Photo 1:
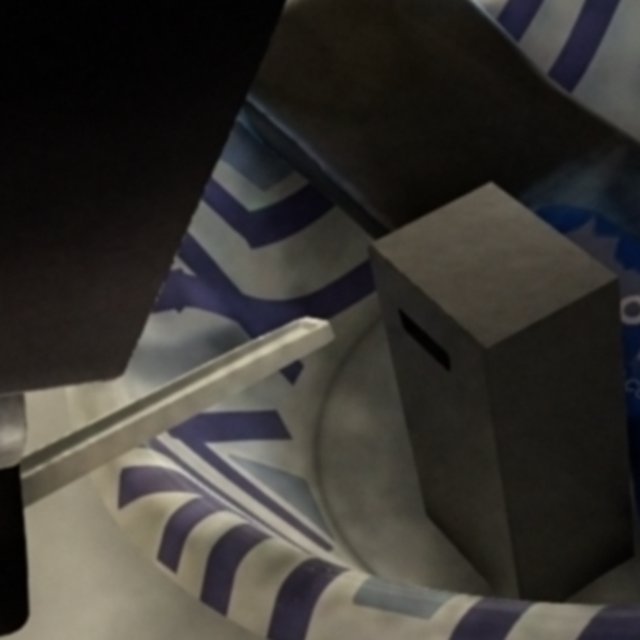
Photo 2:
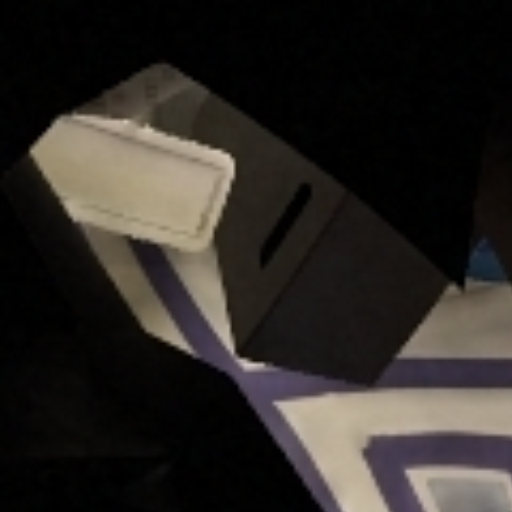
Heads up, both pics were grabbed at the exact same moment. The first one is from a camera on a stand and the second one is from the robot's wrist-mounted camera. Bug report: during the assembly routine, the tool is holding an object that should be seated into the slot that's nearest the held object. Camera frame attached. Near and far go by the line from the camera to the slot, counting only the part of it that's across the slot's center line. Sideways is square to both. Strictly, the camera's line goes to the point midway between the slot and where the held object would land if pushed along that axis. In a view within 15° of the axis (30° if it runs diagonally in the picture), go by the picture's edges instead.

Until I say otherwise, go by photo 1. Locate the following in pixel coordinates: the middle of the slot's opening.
(424, 340)
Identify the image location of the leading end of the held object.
(320, 326)
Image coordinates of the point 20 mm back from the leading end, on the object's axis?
(170, 408)
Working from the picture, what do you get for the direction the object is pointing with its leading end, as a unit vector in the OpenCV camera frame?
[0.85, -0.48, 0.20]
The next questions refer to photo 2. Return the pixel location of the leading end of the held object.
(219, 205)
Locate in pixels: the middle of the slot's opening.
(284, 224)
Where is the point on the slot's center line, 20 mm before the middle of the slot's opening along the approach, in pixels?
(117, 174)
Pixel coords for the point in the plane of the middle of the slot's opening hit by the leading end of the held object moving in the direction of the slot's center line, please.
(312, 231)
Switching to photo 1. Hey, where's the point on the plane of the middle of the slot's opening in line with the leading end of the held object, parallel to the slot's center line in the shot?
(400, 285)
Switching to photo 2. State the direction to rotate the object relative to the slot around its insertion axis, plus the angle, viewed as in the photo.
clockwise, 28°
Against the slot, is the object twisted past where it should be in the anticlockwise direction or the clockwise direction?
anticlockwise
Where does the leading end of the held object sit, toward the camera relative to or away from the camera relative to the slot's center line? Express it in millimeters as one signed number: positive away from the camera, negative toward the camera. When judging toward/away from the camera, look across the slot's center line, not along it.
-7
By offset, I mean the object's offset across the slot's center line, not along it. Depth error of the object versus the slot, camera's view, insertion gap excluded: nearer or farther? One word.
nearer
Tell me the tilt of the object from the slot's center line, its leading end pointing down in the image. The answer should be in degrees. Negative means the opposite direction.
0
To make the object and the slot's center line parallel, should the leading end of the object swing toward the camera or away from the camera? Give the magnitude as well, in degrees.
away, 1 deg
